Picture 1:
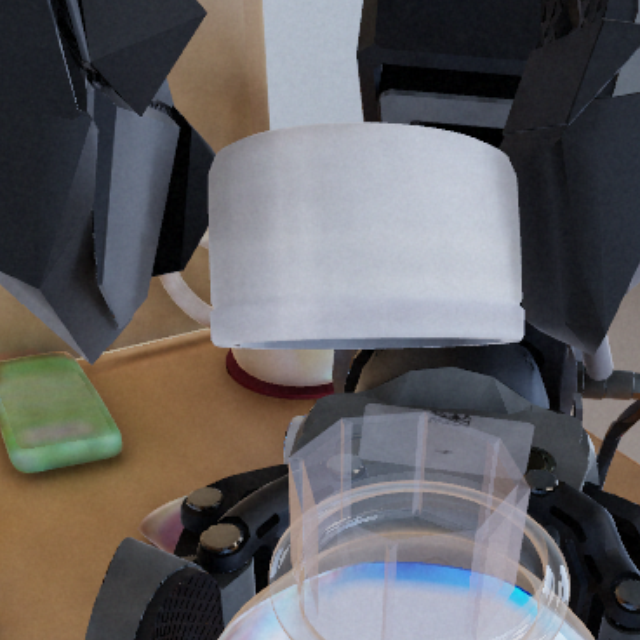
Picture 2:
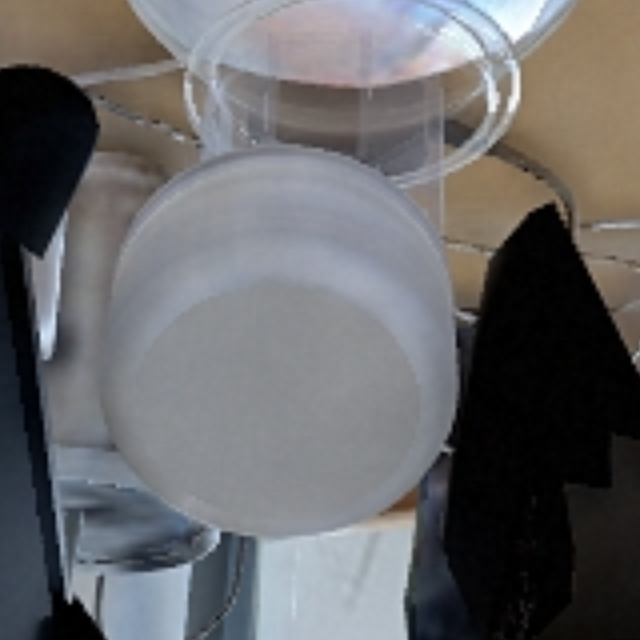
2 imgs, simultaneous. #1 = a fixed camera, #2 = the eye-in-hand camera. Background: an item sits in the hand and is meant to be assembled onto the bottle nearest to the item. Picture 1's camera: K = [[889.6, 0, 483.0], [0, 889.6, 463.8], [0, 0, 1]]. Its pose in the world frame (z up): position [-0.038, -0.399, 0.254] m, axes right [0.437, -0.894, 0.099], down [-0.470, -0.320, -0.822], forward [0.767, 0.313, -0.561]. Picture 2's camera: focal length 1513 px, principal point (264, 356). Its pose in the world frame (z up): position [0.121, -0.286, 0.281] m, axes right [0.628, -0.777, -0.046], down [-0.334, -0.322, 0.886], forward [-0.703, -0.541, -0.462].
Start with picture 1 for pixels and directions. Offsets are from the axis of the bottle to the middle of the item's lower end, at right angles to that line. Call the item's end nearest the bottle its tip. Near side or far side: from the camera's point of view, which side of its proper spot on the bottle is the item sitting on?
Far side
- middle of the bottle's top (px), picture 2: (322, 221)
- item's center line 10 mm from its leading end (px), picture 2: (279, 357)
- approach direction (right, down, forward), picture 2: [0.05, -0.89, 0.46]
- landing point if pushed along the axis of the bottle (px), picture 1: (368, 443)
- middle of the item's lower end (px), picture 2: (282, 295)
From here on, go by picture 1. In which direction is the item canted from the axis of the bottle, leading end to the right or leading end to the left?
right
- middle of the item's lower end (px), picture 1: (371, 343)
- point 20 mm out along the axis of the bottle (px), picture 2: (316, 409)
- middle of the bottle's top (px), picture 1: (408, 473)
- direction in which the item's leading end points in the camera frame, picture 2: [0.04, -0.55, 0.84]
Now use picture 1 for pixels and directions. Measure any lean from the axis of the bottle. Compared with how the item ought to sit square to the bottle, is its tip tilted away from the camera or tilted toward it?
Toward it
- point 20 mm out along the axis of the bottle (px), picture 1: (420, 288)
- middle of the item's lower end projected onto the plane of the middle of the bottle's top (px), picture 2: (287, 186)
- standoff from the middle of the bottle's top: 11.6 mm
